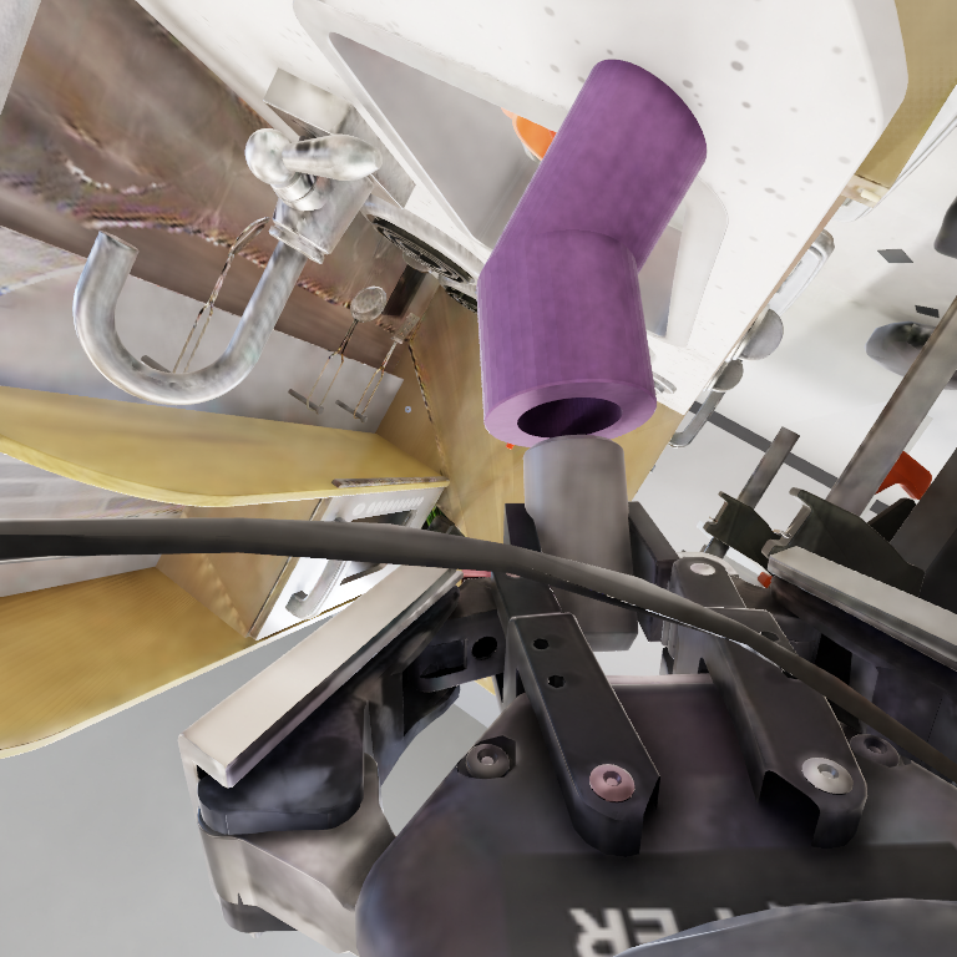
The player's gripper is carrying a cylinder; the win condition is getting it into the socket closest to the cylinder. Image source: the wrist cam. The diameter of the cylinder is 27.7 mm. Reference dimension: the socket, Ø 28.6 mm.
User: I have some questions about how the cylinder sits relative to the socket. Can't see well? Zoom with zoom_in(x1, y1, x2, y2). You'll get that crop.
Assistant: zoom_in(390, 330, 730, 670)
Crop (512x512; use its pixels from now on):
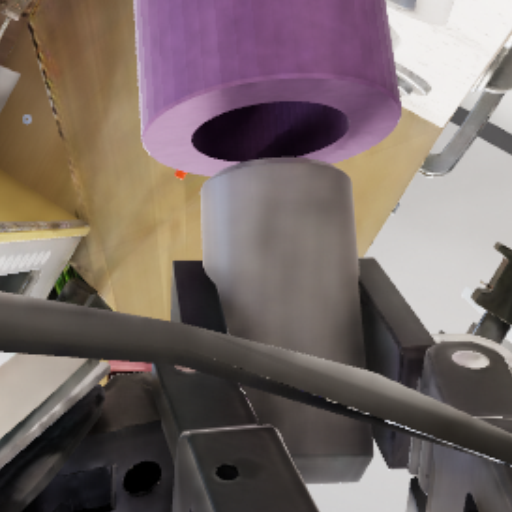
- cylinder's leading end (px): (274, 178)
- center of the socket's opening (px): (269, 134)
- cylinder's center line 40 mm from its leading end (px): (287, 396)
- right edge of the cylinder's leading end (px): (349, 173)
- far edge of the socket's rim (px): (272, 161)
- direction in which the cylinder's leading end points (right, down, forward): [-0.01, -0.96, 0.26]
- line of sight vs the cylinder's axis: 72°
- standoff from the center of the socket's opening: 6.7 mm
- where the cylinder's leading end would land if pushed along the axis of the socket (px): (271, 144)

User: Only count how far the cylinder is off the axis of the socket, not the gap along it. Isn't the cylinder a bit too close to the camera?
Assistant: No

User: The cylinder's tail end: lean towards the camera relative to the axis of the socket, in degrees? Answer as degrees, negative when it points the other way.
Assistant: -1

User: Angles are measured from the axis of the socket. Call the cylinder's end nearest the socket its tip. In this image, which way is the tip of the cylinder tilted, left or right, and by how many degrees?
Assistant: Right, 2 degrees

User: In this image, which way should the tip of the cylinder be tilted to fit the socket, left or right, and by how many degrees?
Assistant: Left, 2 degrees
